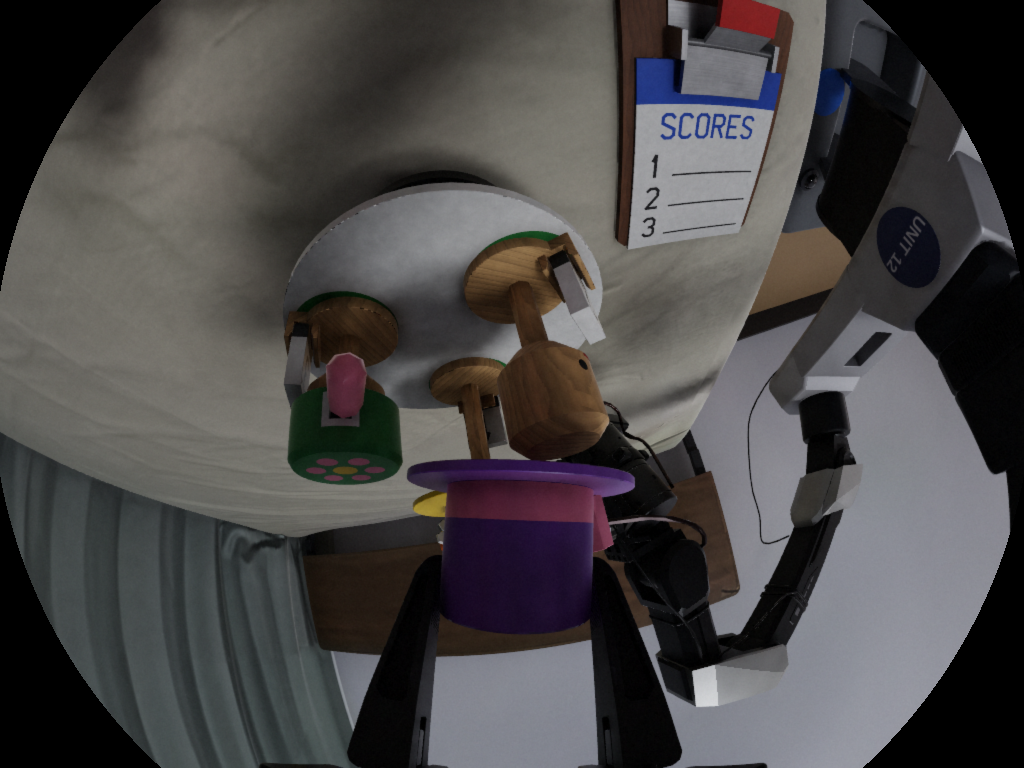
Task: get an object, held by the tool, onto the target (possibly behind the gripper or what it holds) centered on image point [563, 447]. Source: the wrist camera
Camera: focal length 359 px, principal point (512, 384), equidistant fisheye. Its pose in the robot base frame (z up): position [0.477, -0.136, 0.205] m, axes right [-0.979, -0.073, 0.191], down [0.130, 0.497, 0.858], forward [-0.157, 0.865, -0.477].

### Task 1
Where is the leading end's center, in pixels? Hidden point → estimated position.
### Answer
(520, 481)
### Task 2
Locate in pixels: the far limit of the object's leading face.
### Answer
(530, 494)
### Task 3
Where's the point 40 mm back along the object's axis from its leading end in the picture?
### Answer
(515, 598)
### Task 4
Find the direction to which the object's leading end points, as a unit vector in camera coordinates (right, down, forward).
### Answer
[0.04, -0.91, 0.40]
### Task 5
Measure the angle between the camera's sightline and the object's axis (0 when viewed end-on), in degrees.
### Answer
82°
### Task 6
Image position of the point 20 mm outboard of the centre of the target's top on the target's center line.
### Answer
(576, 499)
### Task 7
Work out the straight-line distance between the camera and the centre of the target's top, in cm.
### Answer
13.1 cm
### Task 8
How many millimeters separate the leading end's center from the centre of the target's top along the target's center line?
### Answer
10.3 mm
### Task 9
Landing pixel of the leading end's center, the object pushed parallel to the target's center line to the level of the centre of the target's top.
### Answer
(514, 453)
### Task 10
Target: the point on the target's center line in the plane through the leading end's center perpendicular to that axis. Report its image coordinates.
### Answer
(570, 473)
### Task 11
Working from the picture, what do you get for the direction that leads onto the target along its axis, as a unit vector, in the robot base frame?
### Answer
[0.00, 0.00, -1.00]
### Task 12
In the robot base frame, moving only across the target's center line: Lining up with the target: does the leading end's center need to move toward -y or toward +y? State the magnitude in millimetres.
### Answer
+y, 2.0 mm
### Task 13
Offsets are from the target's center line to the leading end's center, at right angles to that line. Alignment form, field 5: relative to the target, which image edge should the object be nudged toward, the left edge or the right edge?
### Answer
Right edge
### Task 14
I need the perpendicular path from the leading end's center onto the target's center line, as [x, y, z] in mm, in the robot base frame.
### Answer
[-18.2, 2.0, 0.0]
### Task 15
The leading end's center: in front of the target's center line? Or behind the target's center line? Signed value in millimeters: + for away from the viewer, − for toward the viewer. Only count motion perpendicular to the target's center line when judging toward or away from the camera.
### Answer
-5.9
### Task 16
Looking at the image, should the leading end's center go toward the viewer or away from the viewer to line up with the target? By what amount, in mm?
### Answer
away, 5.9 mm
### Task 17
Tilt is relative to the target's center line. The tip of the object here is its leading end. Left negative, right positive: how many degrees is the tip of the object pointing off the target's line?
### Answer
14°
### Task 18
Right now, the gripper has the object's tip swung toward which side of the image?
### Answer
Right
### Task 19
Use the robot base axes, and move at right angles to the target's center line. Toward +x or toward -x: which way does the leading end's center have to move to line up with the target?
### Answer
-x
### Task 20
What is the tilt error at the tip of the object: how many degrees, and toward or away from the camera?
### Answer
4° toward the camera
